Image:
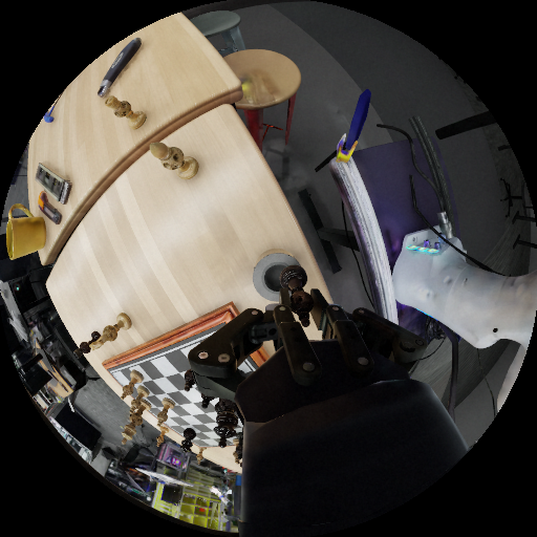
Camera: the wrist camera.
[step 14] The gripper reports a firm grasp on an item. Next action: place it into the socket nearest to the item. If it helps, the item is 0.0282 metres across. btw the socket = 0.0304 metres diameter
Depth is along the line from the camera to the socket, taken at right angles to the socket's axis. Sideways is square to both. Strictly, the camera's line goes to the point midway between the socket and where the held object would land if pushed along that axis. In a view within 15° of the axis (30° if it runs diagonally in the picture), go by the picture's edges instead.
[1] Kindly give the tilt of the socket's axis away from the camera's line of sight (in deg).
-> 18°
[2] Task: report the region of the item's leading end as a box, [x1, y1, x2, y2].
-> [279, 264, 305, 286]
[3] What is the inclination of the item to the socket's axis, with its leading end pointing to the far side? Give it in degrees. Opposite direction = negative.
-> -16
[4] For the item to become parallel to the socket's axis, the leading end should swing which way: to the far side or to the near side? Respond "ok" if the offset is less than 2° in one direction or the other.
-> far side
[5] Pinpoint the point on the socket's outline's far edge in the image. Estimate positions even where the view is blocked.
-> [283, 290]
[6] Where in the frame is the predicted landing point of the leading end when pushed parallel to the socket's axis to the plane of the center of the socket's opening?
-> [292, 274]
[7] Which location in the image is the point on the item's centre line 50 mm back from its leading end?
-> [302, 308]
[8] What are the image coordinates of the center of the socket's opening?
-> [278, 278]
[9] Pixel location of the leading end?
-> [292, 276]
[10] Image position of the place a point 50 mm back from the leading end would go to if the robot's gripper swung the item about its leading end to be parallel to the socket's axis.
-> [302, 293]
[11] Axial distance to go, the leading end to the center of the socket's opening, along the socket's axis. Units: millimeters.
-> Unclear from this far: roughly 3 to 24 mm. A closer look would settle it.
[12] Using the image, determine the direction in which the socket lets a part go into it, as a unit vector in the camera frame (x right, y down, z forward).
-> [-0.02, -0.25, 0.97]
